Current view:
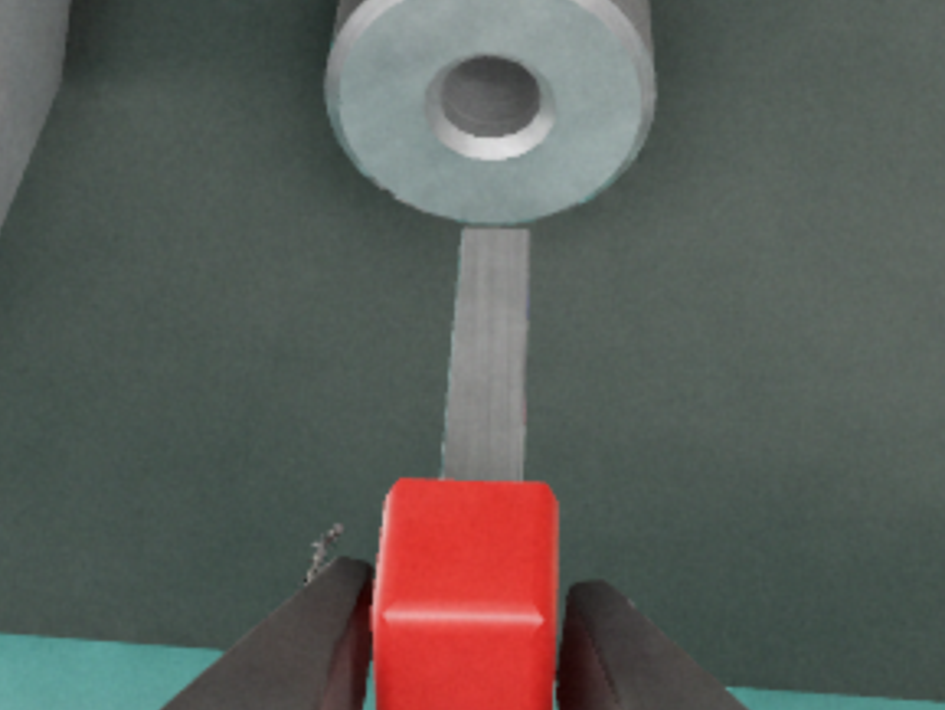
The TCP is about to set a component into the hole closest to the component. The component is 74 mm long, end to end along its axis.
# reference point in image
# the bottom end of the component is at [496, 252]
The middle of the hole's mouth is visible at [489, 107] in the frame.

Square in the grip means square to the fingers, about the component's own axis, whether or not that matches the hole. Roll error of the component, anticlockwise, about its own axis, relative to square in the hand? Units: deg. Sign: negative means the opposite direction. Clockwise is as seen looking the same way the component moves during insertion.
4

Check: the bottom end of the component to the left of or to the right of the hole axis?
Right

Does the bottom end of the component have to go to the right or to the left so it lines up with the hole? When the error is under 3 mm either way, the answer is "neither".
neither

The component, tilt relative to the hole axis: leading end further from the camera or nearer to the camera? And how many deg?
4° further

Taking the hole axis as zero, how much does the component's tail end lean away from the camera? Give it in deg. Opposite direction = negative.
-4

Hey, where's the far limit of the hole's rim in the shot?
[487, 156]

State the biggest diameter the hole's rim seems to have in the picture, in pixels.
124

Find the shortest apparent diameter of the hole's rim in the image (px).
99

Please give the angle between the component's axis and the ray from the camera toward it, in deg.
38

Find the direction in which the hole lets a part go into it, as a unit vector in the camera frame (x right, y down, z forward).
[0.01, -0.58, 0.82]

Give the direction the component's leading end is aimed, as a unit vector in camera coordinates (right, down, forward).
[0.02, -0.52, 0.85]

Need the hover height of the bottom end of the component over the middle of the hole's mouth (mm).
29.3

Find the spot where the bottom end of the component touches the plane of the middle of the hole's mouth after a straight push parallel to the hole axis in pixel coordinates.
[502, 105]

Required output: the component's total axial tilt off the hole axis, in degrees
4

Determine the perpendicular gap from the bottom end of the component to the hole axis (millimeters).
1.8
